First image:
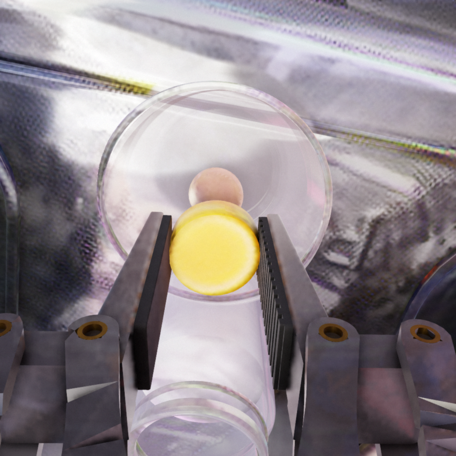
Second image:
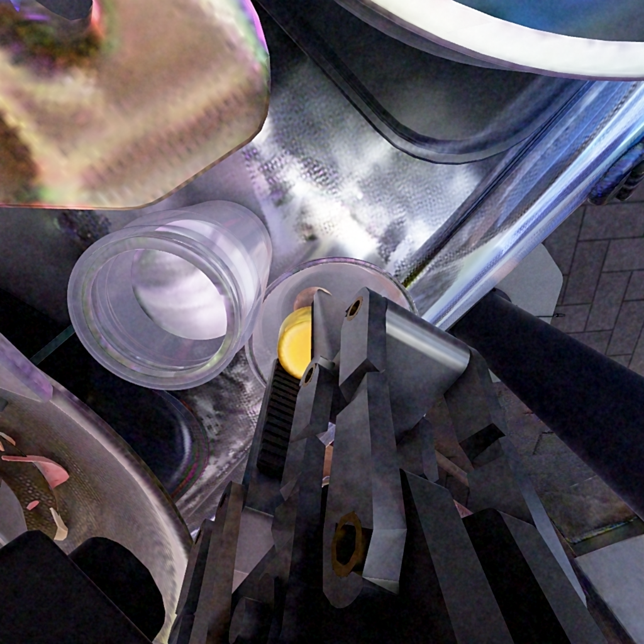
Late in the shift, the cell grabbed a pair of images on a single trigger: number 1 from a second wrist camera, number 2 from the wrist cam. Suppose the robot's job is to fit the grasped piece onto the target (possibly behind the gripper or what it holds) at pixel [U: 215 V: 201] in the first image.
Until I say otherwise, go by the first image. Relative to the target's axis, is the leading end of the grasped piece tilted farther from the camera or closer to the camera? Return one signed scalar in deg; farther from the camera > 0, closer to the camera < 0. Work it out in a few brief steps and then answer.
If it were straight, the grasped piece would be seen about 27° from end-on
It's seen about 24° from end-on
Its rear end leans 27 - 24 = 3° closer to the camera, so its leading end points farther from the camera
Answer: 3
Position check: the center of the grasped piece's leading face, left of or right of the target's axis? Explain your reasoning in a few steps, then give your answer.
Leading end at x=214, y=239, target at x=215, y=201
Gap along the axis ≈ 31.7 mm
Pushed straight on, it lands at x=219, y=206
Its miss has a component of 4.4 px right
Scale that way ≈ 2.32 px/mm
Offset = 4.4 / 2.32 = 1.9 mm
Answer: right
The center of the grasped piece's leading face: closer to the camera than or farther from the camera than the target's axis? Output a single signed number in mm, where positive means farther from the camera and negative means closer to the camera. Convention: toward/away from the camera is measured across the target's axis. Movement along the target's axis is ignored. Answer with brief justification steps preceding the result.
The first image: leading end at x=214, y=239, target at x=215, y=201
The second image: leading end at x=311, y=336, target at x=315, y=312
Let g be the gap along the axis, d the offset away from the first image's camera, and s the offset to the right in the first image
s ≈ 1.9 mm
In the first image it looks 13.9 mm out along the axis: 0.38 g + 0.93 d - 0.01 s = 13.9
In the second image it looks 11.4 mm out along the axis: 0.36 g - 0.63 d + 0.69 s = 11.4
Solving: g = 31.6 mm, d = 2.0 mm
Answer: 2.0
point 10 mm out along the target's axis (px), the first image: x=214, y=210
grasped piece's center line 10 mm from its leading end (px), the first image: x=214, y=251
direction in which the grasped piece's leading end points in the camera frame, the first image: [0.00, -0.38, 0.93]
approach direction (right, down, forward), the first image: [0.03, -0.43, 0.90]
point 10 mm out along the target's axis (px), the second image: x=316, y=318
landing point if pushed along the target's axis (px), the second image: x=310, y=312
